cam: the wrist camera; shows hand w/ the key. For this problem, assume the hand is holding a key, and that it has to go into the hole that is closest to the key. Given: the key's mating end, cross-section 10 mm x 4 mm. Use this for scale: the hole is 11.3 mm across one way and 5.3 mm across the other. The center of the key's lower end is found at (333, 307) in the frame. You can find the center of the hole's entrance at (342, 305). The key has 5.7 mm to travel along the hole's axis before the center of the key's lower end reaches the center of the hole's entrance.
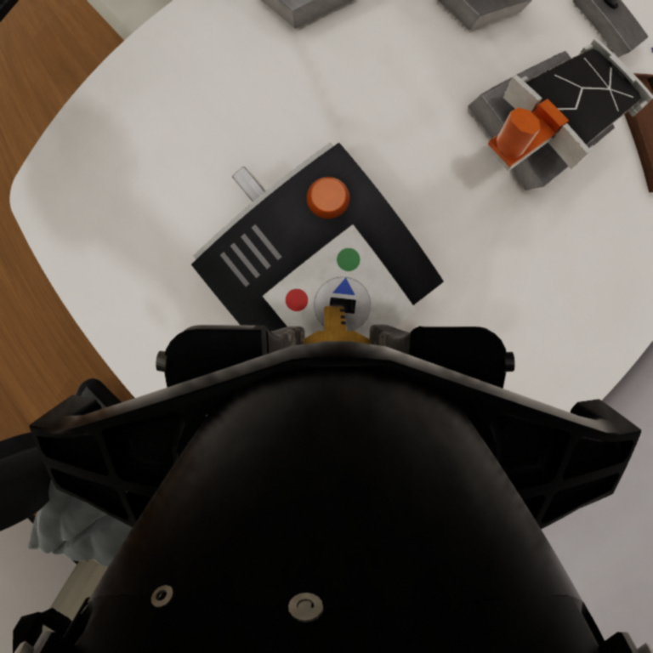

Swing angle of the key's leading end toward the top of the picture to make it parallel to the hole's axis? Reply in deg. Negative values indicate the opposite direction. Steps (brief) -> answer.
Leading end at (333, 307)
20 mm back along its center line: (335, 329)
If it were straight, that would be at (335, 315)
The difference has a component of 14.7 px toward the bottom of the picture
At about 2.17 px/mm, that's 14.7 / 2.17 = 6.8 mm
Its back end leans asin(6.8 / 20) = 20° that way, so its leading end points toward the top of the picture
So: -20

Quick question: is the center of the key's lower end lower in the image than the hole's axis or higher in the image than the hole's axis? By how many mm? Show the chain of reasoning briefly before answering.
Leading end at (333, 307), hole at (342, 305)
Gap along the axis ≈ 5.7 mm
Pushed straight in, it lands at (333, 305)
Its miss has a component of 0.2 px toward the top of the picture
Scale that way ≈ 1.89 px/mm
Offset = 0.2 / 1.89 = 0.1 mm
So: 0.1 mm higher

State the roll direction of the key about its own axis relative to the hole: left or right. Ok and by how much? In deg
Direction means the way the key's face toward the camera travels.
6° left

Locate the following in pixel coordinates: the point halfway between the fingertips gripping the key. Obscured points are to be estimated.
(336, 352)

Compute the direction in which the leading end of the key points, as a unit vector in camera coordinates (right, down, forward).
[-0.02, -0.56, 0.83]
